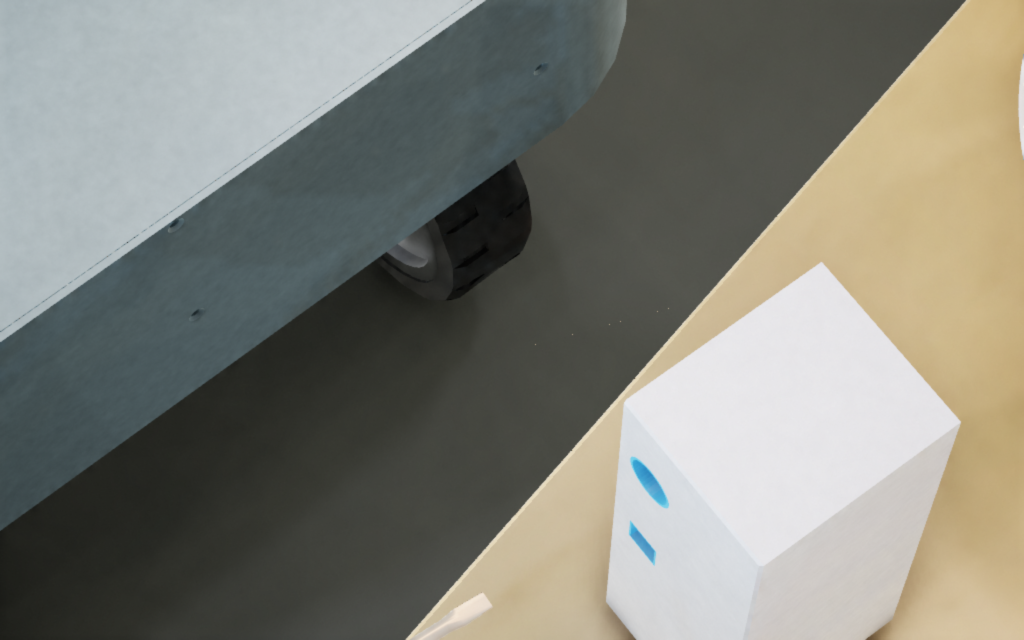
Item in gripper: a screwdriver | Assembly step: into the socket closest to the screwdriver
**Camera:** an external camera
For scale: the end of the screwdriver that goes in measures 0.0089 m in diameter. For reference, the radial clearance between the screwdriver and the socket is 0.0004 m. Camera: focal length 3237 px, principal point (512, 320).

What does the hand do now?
Tilt the screwdriver's rear end 3° toward the bottom of the picture and 7° away from the viewer, pivoting on its leading end. Shift the screwdriver 8 mm toward the viewer. Then push it straight in.
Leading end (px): (487, 599)
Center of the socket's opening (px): (649, 482)
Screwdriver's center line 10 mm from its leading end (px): (441, 629)
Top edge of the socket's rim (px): (633, 459)
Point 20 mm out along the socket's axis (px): (559, 547)
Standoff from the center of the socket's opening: 34 mm
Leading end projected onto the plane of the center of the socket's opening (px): (640, 490)
